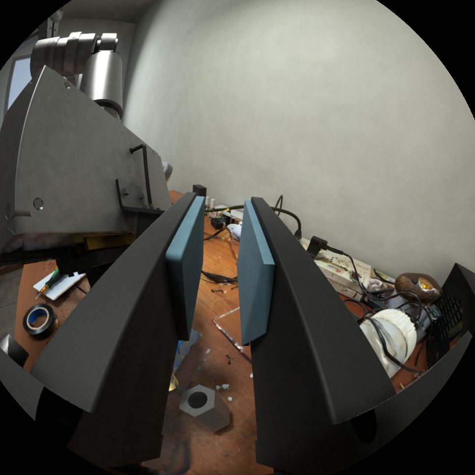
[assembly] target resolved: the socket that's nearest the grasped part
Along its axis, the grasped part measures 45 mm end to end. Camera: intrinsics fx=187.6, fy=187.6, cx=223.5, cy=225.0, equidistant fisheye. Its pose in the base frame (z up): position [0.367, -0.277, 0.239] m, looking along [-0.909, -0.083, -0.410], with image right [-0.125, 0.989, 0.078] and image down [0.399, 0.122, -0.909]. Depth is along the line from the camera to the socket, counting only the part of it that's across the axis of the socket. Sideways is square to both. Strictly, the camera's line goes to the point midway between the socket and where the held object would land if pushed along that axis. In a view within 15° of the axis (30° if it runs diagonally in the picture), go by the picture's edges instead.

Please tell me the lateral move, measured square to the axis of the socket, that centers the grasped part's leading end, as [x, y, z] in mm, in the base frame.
[-2.8, 9.7, 3.7]
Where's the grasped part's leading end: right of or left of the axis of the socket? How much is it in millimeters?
Left, 8.4 mm
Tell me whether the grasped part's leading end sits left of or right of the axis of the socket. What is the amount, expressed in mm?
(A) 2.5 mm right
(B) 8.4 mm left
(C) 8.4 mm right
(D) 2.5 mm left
B
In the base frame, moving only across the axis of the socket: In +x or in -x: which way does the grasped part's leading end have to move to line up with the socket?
-x
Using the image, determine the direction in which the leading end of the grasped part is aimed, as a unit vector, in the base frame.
[0.37, 0.42, -0.83]
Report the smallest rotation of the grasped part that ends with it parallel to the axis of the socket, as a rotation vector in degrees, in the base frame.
[-3, 10, 4]
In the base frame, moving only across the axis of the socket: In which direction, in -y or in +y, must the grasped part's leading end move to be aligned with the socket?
+y
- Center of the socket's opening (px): (197,399)
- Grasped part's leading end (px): (170,385)
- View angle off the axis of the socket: 36.2°
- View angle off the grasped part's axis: 52.4°
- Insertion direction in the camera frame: [0.30, 0.94, 0.16]
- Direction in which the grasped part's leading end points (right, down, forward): [0.31, 0.95, -0.03]
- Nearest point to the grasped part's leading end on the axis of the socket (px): (182,384)
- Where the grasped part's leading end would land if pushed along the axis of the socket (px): (185,401)
